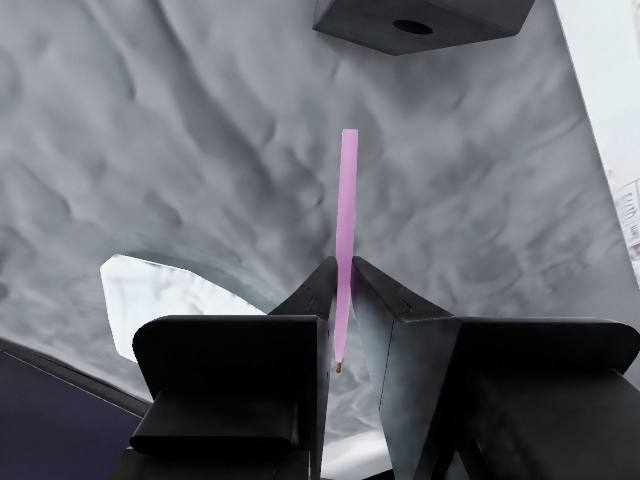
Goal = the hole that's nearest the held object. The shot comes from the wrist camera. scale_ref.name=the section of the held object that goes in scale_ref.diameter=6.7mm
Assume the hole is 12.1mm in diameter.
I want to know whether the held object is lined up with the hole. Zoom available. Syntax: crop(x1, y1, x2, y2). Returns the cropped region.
crop(280, 0, 580, 300)
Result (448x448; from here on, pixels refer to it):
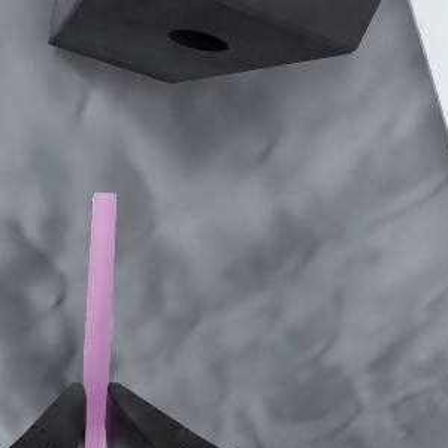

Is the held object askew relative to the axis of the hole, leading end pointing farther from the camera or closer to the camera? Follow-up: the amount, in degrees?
6° farther

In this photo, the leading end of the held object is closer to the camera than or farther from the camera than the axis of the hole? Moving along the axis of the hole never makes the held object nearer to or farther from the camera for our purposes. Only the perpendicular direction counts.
closer

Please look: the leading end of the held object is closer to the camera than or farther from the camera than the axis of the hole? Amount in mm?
2.2 mm closer

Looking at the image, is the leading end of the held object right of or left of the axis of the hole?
left

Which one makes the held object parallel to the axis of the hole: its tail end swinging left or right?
left

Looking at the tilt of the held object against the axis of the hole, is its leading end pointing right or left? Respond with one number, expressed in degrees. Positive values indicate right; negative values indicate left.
-14
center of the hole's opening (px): (197, 41)
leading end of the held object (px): (105, 193)
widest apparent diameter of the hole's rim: 62 px
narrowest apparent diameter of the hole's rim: 18 px
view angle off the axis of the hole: 78°
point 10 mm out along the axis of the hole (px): (177, 102)
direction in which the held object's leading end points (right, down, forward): [0.00, -0.91, -0.41]

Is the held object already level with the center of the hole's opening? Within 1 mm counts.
no
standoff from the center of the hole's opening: 29.8 mm
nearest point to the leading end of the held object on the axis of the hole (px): (145, 203)
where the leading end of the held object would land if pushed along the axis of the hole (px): (149, 25)
